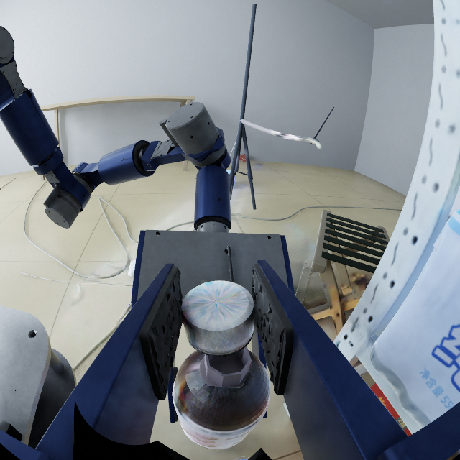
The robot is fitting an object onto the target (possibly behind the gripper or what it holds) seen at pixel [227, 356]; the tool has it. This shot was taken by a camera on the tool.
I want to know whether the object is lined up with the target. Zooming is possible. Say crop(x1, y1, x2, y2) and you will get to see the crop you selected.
crop(150, 270, 290, 410)
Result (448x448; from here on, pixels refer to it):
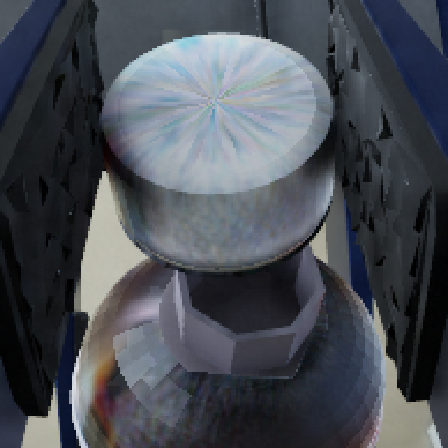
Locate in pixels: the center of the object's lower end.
[222, 188]
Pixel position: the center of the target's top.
[249, 276]
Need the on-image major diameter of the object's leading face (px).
217
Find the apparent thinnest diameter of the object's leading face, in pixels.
164
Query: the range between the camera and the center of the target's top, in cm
13.6 cm
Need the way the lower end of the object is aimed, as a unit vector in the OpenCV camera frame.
[0.03, 0.89, 0.45]
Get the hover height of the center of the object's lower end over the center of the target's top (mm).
27
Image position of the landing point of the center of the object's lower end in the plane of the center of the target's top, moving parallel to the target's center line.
[212, 278]
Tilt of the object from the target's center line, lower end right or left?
right
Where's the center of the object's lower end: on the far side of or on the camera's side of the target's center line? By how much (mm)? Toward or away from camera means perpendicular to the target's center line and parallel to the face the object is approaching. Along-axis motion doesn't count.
2 mm to the camera's side
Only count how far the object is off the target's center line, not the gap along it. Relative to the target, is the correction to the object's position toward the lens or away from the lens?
Away from the lens
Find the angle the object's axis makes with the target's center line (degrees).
8
